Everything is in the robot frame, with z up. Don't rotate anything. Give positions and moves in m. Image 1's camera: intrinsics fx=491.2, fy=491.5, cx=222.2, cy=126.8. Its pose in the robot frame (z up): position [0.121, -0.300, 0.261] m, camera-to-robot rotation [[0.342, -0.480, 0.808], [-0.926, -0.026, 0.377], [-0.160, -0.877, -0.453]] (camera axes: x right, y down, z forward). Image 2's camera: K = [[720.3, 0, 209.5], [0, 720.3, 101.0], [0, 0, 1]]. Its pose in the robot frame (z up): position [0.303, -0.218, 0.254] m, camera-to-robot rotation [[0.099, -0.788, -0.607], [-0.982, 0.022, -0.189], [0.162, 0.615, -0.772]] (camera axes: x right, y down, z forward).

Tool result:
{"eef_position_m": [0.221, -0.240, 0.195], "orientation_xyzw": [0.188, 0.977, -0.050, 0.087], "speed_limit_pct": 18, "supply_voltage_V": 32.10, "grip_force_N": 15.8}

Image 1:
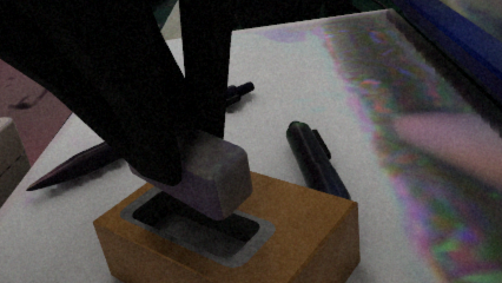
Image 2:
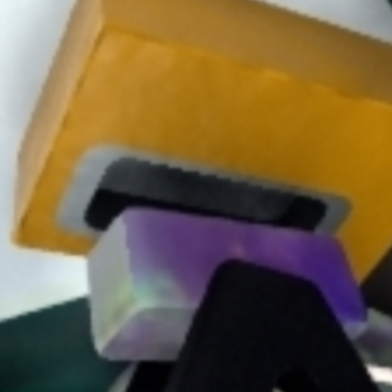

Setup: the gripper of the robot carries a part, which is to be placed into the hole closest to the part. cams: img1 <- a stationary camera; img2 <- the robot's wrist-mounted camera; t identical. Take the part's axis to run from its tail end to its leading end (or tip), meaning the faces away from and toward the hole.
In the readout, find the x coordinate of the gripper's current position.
0.221
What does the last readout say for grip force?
15.8 N
